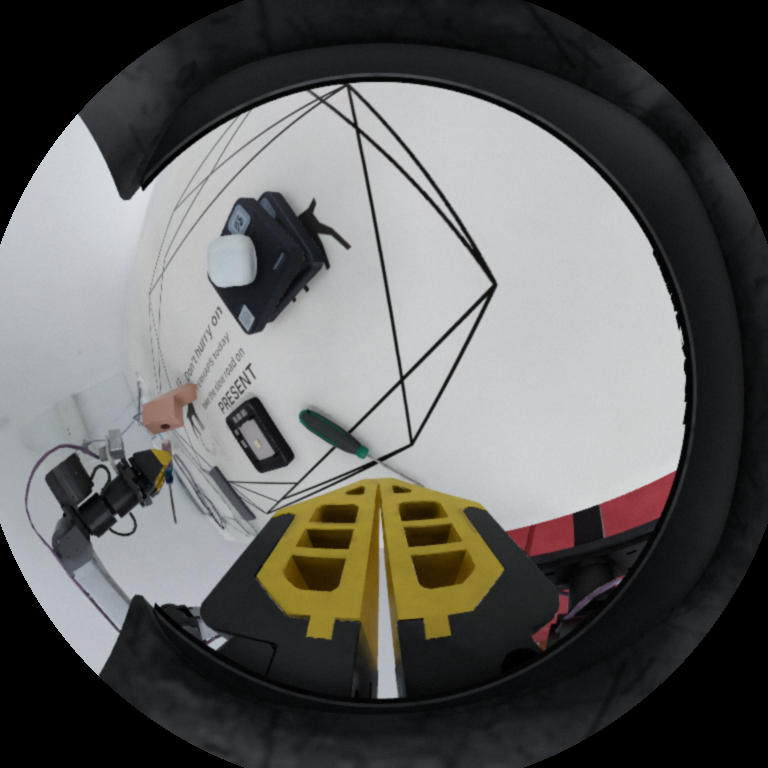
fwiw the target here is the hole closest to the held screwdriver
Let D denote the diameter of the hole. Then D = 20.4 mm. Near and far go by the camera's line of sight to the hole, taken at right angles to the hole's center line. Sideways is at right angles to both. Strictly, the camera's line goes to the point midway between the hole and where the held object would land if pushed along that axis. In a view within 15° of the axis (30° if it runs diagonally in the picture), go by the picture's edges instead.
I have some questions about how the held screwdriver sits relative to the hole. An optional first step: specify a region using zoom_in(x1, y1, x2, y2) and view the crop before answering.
zoom_in(110, 400, 210, 500)
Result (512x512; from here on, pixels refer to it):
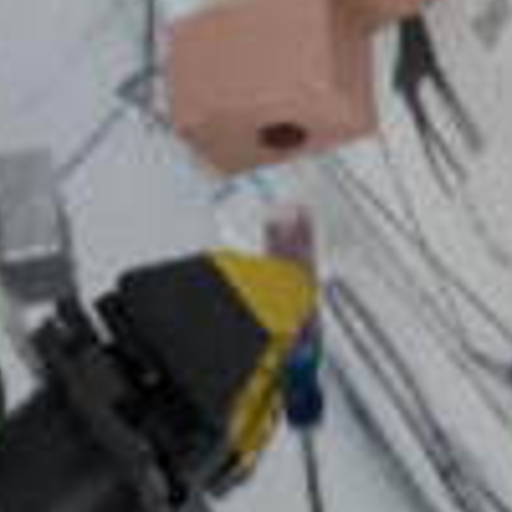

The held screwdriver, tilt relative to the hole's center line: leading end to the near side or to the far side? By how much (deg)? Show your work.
If it were straight, the held screwdriver would be seen about 65° from end-on
It's seen about 63° from end-on
Its back end leans 65 - 63 = 2° to the near side, so its leading end points to the far side
=> far side, 2 deg

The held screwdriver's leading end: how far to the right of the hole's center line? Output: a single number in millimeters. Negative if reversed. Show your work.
Leading end at (287, 206), hole at (283, 136)
Gap along the axis ≈ 30.5 mm
Pushed straight in, it lands at (281, 130)
Its miss has a component of 1.1 px left
Scale that way ≈ 2.49 px/mm
Offset = 1.1 / 2.49 = 0.4 mm
=> -0.4

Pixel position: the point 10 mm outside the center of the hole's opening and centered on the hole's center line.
(285, 160)

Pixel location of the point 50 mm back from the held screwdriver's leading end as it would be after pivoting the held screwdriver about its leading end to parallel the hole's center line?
(302, 339)
